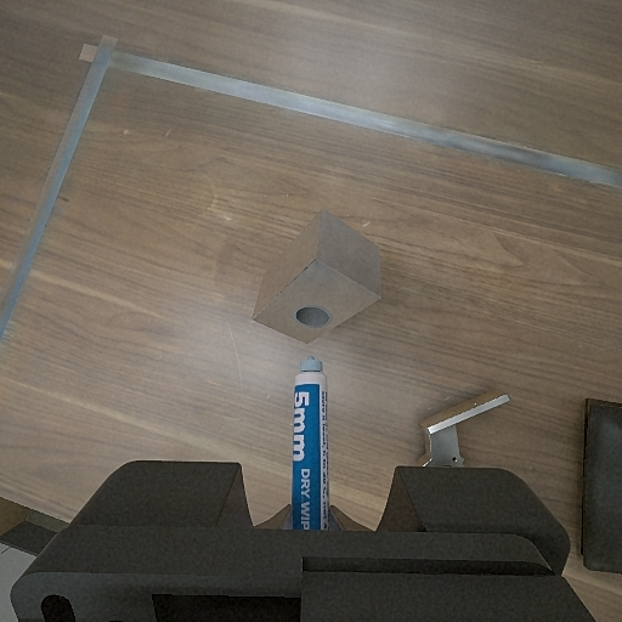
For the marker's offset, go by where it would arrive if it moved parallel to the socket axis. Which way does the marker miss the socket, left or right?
right
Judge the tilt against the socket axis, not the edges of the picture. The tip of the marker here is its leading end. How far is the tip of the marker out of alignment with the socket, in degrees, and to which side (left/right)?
6 degrees, left
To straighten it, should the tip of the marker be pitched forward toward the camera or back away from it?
The tip should be pitched back away from the camera.
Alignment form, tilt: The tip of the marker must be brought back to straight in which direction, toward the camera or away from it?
The tip must be brought back 10° away from the camera.
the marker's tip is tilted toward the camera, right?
yes
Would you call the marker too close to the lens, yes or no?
Yes
